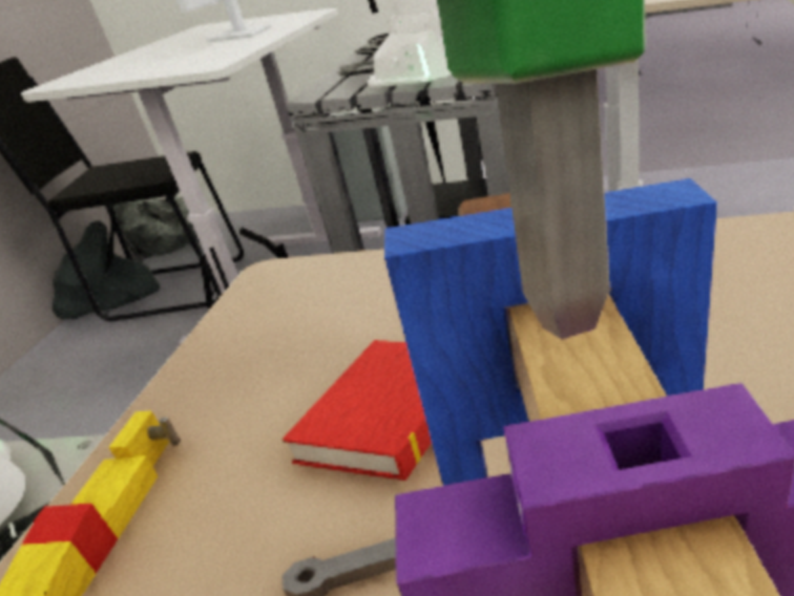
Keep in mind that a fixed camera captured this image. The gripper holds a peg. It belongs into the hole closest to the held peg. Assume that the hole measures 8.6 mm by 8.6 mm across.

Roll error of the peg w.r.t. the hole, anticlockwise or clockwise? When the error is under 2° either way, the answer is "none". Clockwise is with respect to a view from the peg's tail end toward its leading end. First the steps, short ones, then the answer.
Across its leading end, its midline runs from (548, 336) to (589, 323)
Matched to the hole, that would run from (546, 333) to (592, 325)
So it's rolled about 19° anticlockwise
So: anticlockwise

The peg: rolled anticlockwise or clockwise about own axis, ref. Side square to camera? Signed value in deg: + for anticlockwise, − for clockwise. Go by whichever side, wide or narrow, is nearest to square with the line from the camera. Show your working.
Across its leading end, its midline runs from (548, 336) to (589, 323)
Square to the camera, that would run from (545, 332) to (592, 327)
So it's rolled about 28° anticlockwise
So: 28

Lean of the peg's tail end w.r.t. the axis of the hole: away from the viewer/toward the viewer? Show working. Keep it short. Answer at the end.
If it were straight, the peg would be seen about 61° from end-on
It's seen about 68° from end-on
Its tail end leans 68 - 61 = 7° away from the viewer, so its leading end points toward the viewer
So: away

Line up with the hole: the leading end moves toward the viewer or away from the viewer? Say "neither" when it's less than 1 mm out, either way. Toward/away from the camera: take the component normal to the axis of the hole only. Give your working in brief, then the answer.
Leading end at (569, 329), hole at (641, 439)
Gap along the axis ≈ 16.1 mm
Pushed straight in, it lands at (576, 430)
Its miss has a component of 11.8 px away from the viewer
Scale that way ≈ 4.44 px/mm
Offset = 11.8 / 4.44 = 2.7 mm
So: toward

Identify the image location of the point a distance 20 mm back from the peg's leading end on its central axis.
(552, 157)

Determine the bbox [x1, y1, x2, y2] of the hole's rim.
[599, 414, 686, 467]

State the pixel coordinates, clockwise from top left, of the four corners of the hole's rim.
(599, 426), (664, 414), (686, 454), (616, 467)

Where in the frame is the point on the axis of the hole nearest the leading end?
(641, 336)
